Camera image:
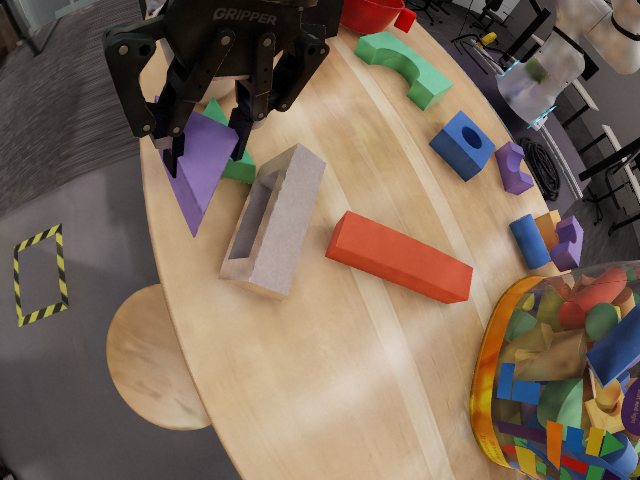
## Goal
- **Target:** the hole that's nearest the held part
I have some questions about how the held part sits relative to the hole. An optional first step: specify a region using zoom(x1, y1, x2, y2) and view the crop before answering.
zoom(70, 50, 360, 340)
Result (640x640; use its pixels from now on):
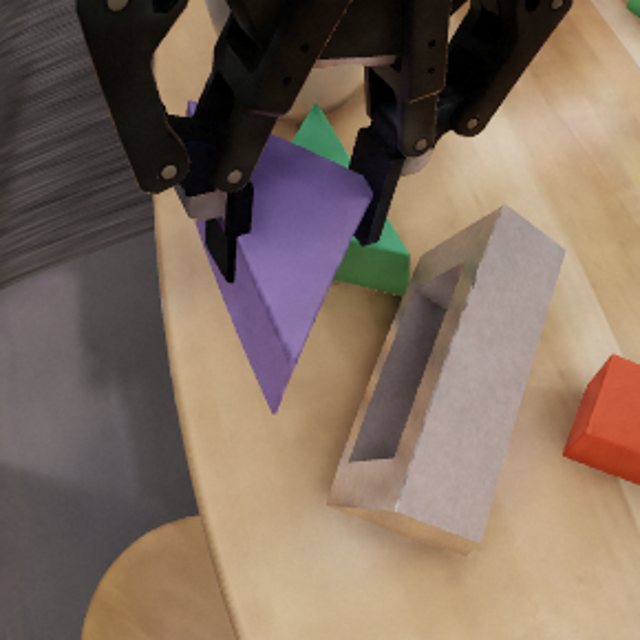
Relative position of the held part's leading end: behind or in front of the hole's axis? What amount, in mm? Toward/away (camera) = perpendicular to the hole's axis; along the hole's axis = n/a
Hard to tell from this view: probably between 12 mm in front and 2 mm in front. A closer look or another angle would help.
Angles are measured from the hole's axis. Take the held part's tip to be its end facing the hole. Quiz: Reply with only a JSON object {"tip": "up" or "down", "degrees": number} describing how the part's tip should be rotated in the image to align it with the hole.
{"tip": "down", "degrees": 5}
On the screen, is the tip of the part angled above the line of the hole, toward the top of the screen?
Yes
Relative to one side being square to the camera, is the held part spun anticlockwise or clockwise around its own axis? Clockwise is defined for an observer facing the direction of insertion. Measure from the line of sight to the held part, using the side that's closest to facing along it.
Anticlockwise
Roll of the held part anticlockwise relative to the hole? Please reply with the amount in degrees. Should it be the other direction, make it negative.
+11
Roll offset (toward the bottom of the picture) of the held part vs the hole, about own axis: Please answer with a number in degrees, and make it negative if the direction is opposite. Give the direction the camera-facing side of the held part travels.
-11
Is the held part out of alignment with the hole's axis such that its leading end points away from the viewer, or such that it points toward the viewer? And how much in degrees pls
Toward, 11 deg
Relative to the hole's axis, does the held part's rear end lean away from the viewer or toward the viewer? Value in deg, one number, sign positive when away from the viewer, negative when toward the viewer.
+11
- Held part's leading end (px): (326, 294)
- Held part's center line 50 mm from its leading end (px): (190, 234)
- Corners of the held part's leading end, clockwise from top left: (380, 182), (275, 416), (295, 365), (348, 246)
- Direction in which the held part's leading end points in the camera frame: [0.83, 0.37, 0.41]
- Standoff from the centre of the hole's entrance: 39 mm
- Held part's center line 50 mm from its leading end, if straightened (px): (192, 219)
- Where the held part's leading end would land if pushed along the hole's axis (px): (422, 349)
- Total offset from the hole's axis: 12 mm
